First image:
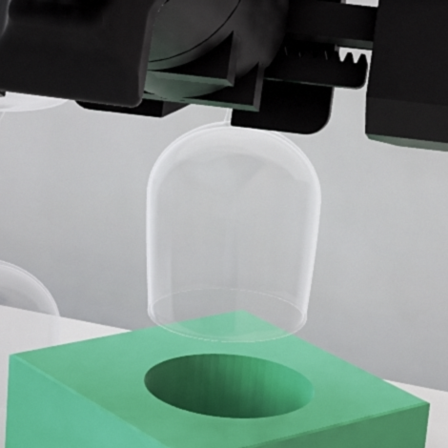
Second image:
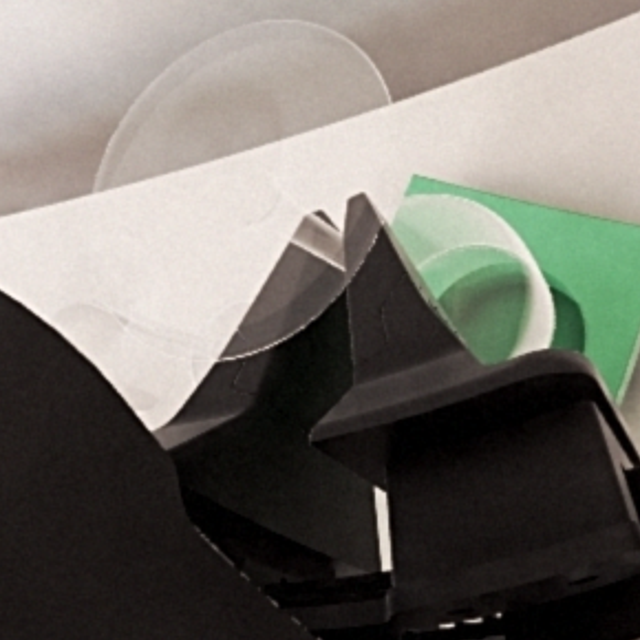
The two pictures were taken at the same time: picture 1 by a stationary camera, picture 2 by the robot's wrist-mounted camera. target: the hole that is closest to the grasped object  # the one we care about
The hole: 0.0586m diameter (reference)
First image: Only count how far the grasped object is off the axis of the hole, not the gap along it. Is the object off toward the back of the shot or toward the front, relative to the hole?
Toward the back

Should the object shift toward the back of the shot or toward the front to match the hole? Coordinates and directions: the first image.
Toward the front
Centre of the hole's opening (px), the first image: (229, 384)
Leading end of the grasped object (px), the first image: (227, 315)
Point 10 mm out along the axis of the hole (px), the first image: (231, 357)
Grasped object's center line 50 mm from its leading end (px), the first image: (236, 174)
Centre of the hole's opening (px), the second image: (501, 341)
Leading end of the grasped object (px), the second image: (471, 324)
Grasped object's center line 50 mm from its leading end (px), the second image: (417, 294)
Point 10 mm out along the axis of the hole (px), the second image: (494, 337)
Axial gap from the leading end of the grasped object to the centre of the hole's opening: 2.37 cm
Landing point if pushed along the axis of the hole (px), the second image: (488, 334)
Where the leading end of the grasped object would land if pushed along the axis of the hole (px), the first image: (221, 379)
